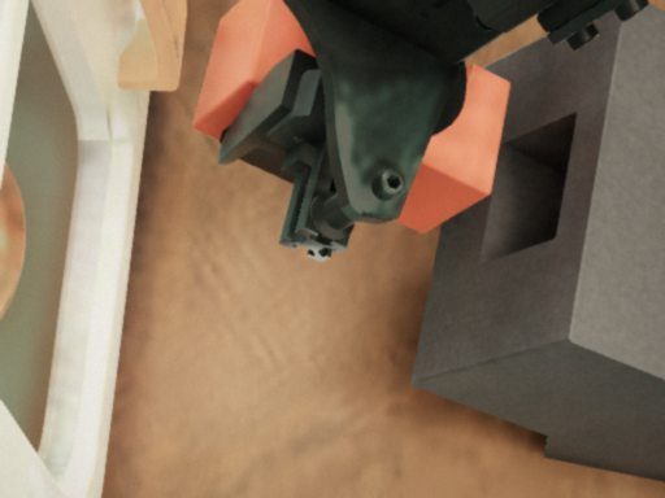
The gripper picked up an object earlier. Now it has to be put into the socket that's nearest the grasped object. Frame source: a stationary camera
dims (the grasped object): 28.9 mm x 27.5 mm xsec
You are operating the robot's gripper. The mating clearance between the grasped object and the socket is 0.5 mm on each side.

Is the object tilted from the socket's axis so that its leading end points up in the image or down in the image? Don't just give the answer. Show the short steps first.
Leading end at (467, 159)
50 mm back along its center line: (273, 66)
If it were straight, that would be at (274, 74)
The difference has a component of 6.9 px up in the image
At about 4.74 px/mm, that's 6.9 / 4.74 = 1.5 mm
Its tail end leans asin(1.5 / 50) = 2° that way, so its leading end points down in the image
So: down
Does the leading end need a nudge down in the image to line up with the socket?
yes
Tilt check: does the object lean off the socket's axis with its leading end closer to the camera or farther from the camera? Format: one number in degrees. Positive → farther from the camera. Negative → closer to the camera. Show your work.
If it were straight, the object would be seen about 62° from end-on
It's seen about 66° from end-on
Its tail end leans 66 - 62 = 4° farther from the camera, so its leading end points closer to the camera
So: -4
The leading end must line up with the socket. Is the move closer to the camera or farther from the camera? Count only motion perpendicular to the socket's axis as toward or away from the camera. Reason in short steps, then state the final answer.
Leading end at (467, 159), socket at (527, 189)
Gap along the axis ≈ 10.6 mm
Pushed straight in, it lands at (505, 176)
Its miss has a component of 25.1 px farther from the camera
Scale that way ≈ 2.21 px/mm
Offset = 25.1 / 2.21 = 11.4 mm
So: closer
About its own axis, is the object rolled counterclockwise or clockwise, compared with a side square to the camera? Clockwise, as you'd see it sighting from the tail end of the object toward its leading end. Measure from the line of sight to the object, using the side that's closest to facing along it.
counterclockwise
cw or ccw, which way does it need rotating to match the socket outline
cw
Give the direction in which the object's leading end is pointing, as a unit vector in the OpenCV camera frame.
[0.85, 0.38, 0.37]
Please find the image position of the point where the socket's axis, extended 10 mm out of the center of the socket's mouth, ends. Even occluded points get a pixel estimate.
(490, 173)
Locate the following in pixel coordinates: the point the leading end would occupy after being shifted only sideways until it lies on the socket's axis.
(488, 172)
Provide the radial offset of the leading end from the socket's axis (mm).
11.4 mm
